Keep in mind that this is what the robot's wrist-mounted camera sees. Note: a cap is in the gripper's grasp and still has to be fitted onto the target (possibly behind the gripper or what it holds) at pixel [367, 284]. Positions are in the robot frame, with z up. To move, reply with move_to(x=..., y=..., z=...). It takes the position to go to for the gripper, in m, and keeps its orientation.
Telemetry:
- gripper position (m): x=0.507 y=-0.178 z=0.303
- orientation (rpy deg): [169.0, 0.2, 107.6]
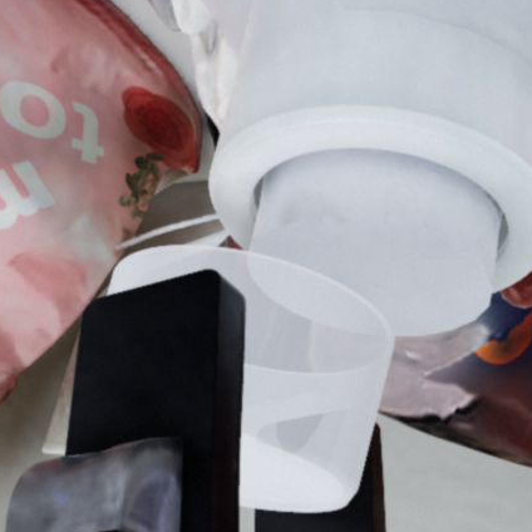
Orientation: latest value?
[169.0, 0.2, 107.6]
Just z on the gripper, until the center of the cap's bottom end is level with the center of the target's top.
move_to(x=0.507, y=-0.178, z=0.294)
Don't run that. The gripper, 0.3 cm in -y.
move_to(x=0.507, y=-0.181, z=0.303)
